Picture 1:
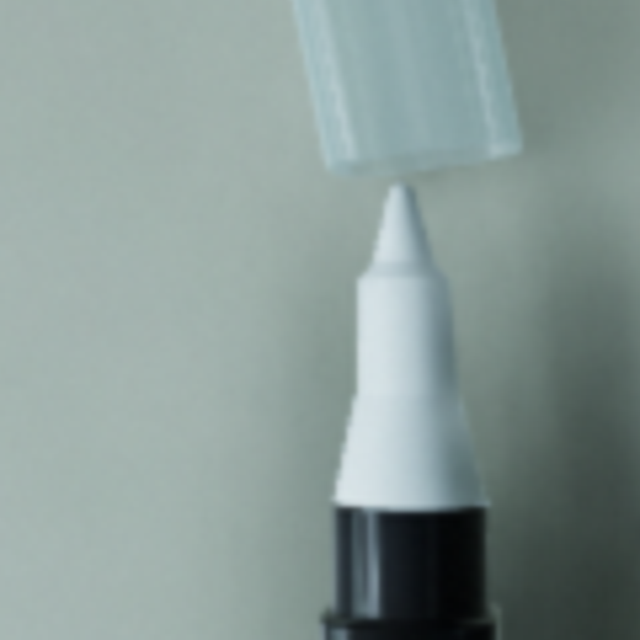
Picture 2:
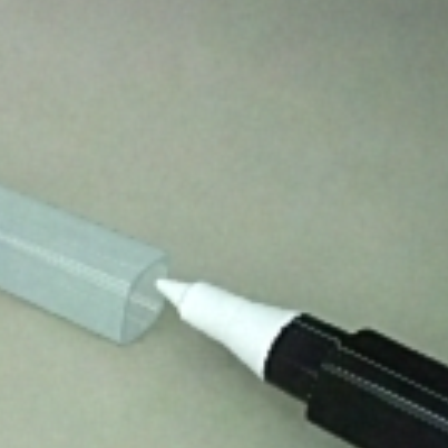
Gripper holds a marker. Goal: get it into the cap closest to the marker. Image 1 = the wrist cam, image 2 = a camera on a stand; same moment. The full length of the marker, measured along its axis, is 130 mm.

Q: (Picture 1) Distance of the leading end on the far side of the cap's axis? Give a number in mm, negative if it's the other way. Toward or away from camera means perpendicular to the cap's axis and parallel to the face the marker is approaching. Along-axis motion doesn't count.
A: -3.6
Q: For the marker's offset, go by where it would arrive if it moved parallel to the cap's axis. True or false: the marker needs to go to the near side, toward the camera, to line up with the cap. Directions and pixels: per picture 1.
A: False
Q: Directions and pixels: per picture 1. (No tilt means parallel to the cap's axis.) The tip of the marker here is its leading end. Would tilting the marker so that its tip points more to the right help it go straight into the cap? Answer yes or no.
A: no
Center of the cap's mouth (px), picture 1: (427, 159)
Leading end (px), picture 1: (401, 181)
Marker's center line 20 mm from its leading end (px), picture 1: (411, 549)
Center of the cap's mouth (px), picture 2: (146, 299)
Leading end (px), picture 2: (156, 281)
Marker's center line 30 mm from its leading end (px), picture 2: (396, 405)
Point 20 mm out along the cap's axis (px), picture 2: (306, 368)
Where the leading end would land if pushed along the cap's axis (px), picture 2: (145, 276)
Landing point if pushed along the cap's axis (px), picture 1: (396, 156)
